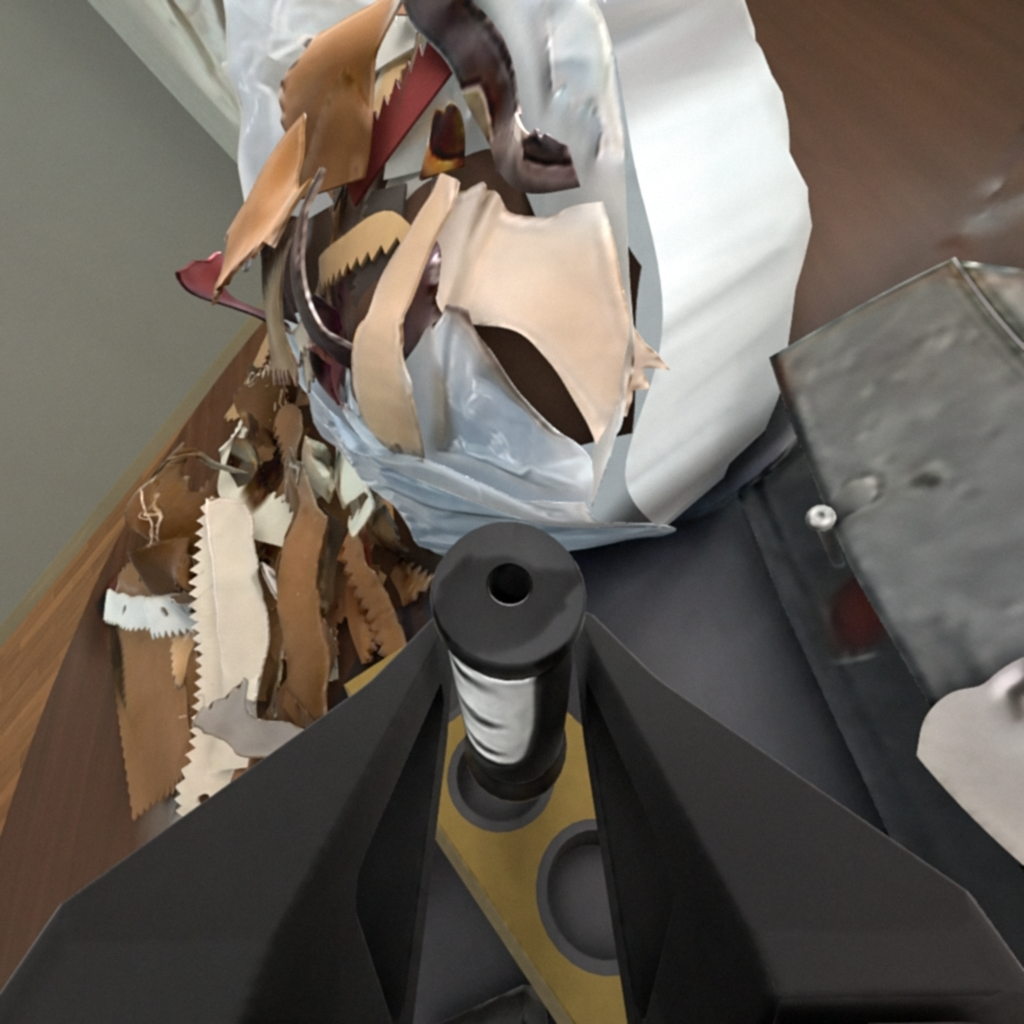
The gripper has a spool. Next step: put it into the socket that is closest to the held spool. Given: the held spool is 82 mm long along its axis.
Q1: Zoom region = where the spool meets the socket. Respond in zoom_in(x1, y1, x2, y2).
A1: zoom_in(260, 424, 860, 1024)
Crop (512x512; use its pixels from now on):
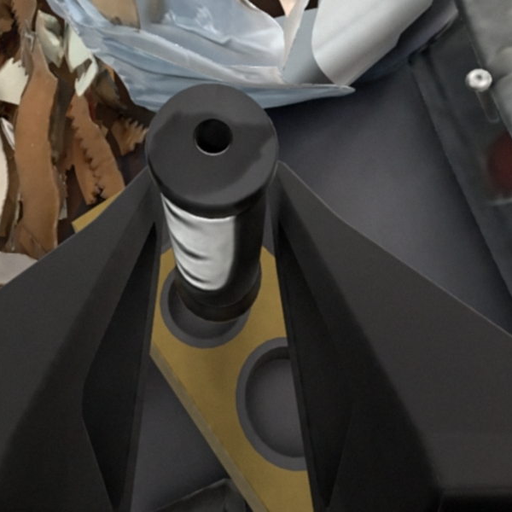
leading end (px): [218, 275]
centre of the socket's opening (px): [205, 296]
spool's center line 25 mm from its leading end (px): [217, 247]
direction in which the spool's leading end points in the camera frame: [0.02, 0.67, 0.74]
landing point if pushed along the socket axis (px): [219, 324]
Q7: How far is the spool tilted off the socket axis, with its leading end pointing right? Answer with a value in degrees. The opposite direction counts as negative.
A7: 0
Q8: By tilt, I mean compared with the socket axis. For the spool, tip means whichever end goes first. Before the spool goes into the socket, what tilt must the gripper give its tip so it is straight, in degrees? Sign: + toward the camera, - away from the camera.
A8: +8°
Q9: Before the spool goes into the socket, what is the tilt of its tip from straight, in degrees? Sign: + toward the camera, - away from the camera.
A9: -8°
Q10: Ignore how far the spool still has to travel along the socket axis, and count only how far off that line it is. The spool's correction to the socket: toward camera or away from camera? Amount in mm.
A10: Away from camera, 11.0 mm.
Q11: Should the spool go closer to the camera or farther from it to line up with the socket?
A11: Farther
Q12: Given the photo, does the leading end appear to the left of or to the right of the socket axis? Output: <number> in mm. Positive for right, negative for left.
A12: 4.9
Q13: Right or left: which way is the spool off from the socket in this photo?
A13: It's off to the right.
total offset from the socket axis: 12.0 mm
